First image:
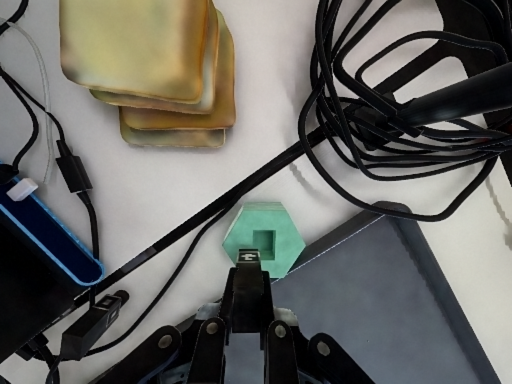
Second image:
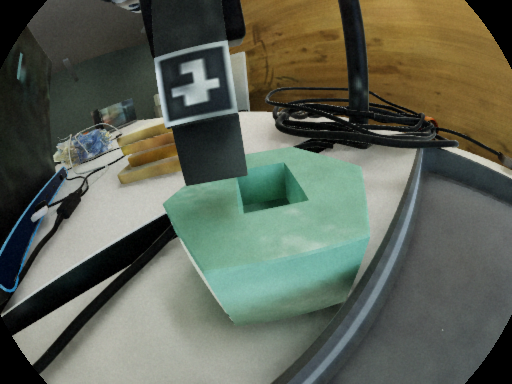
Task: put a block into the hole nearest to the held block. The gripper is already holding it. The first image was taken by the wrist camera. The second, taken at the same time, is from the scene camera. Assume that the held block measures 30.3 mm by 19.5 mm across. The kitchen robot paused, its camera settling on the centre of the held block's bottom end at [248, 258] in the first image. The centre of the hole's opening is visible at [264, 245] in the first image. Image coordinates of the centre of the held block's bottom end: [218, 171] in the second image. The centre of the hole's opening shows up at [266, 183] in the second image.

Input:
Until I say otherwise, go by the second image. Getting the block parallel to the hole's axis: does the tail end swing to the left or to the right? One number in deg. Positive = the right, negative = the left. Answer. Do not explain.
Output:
-1
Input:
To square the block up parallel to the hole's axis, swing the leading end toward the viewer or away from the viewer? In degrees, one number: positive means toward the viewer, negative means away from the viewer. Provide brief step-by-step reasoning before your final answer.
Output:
If it were straight, the block would be seen about 67° from end-on
It's seen about 74° from end-on
Its tail end leans 74 - 67 = 7° away from the viewer, so its leading end points toward the viewer
Final answer: -7
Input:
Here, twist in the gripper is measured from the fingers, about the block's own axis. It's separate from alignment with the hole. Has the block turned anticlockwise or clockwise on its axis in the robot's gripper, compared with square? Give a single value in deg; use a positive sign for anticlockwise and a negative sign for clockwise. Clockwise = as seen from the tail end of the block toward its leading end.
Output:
3
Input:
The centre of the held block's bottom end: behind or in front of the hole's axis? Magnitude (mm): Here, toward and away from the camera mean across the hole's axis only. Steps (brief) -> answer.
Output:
The second image: leading end at [218, 171], hole at [266, 183]
The first image: leading end at [248, 258], hole at [264, 245]
Let g be the gap along the axis, d the offset away from the second image's camera, and s the offset to the right in the second image
s ≈ -16.6 mm
In the second image it looks 6.3 mm out along the axis: 0.88 g + 0.48 d + 0.06 s = 6.3
In the first image it looks 10.1 mm out along the axis: 0.48 g - 0.87 d + 0.11 s = 10.1
Solving: g = 12.1 mm, d = -7.0 mm
Final answer: In front, 7.0 mm
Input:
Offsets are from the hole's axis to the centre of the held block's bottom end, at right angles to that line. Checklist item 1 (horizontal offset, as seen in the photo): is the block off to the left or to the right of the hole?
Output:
Left
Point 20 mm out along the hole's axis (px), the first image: [265, 255]
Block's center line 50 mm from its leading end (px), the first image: [248, 291]
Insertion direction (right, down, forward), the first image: [-0.02, -0.17, 0.98]
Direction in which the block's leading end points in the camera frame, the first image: [-0.04, -0.06, 1.00]
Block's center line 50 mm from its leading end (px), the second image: [195, 30]
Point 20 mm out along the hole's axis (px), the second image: [259, 135]
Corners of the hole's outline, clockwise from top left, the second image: [235, 171], [284, 162], [309, 200], [238, 214]
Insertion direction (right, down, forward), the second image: [0.14, 0.85, 0.51]
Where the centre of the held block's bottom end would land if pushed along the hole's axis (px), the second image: [226, 200]
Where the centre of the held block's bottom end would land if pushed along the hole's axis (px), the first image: [248, 251]
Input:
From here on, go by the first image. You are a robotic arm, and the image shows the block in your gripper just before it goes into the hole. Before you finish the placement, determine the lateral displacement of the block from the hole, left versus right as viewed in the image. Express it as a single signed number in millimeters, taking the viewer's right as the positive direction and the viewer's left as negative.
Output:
-16.8 mm
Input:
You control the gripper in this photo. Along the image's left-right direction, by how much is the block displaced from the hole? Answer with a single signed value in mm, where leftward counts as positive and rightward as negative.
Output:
+16.8 mm
